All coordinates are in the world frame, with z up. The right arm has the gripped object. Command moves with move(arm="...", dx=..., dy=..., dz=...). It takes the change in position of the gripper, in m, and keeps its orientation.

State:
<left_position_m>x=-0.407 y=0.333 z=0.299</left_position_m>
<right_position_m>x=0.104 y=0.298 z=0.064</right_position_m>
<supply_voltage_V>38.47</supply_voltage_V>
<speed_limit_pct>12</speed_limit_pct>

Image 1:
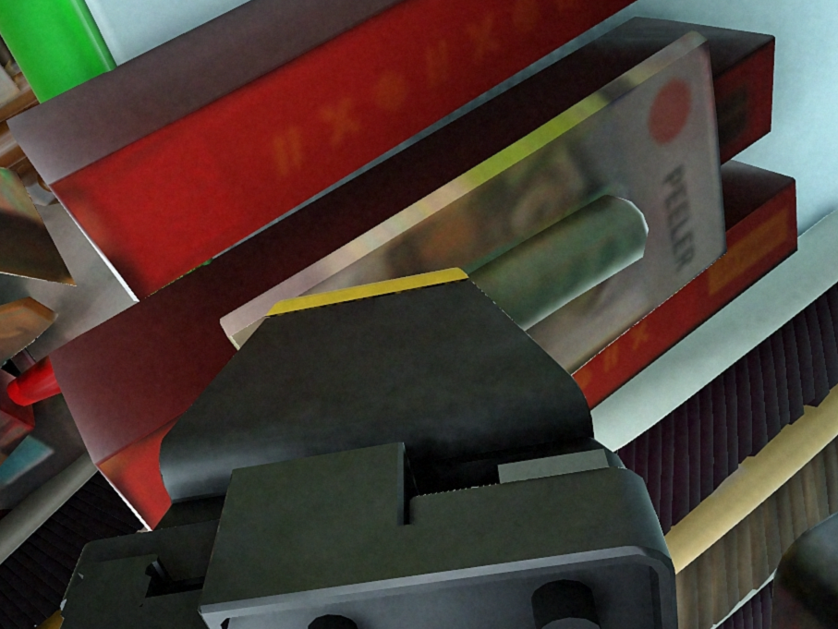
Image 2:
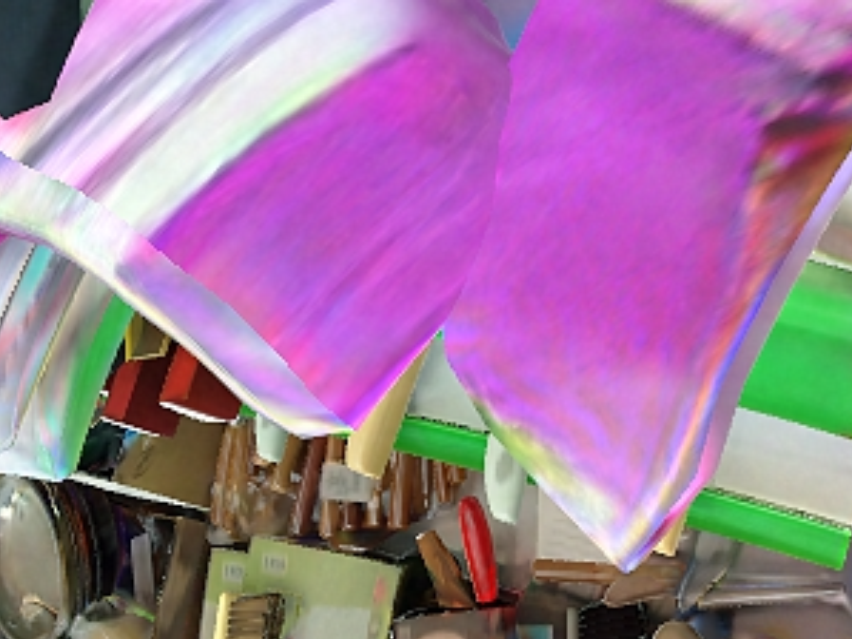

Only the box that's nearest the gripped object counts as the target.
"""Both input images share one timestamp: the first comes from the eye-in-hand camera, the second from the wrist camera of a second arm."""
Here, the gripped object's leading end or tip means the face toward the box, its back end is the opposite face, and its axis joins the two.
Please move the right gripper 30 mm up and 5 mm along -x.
move(arm="right", dx=-0.005, dy=0.000, dz=0.030)

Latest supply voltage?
38.47 V
